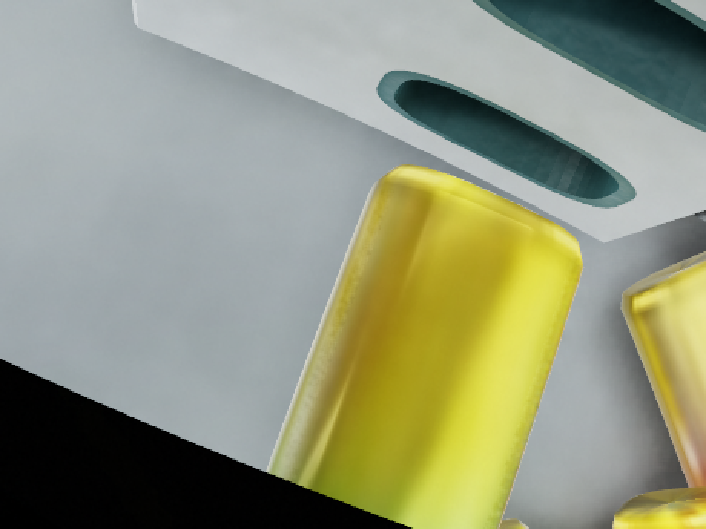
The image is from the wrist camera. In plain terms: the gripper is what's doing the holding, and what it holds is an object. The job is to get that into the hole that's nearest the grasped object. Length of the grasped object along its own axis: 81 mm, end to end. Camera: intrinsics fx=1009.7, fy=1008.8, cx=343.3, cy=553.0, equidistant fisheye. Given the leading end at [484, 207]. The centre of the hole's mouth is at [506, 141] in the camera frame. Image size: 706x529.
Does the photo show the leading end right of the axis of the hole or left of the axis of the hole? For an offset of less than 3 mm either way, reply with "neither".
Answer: neither
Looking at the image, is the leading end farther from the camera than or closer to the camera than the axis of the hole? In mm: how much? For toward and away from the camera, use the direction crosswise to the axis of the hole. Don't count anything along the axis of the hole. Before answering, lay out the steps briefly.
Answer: Leading end at [484, 207], hole at [506, 141]
Gap along the axis ≈ 9.2 mm
Pushed straight in, it lands at [520, 124]
Its miss has a component of 20.8 px closer to the camera
Scale that way ≈ 3.53 px/mm
Offset = 20.8 / 3.53 = 5.9 mm
Final answer: closer, 5.9 mm
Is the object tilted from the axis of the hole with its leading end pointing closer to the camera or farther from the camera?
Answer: farther
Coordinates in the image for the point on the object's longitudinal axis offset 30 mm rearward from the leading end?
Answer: [380, 507]
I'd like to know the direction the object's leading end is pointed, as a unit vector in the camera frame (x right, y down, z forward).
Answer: [0.33, -0.94, 0.04]
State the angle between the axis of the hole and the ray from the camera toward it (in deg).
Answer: 70°
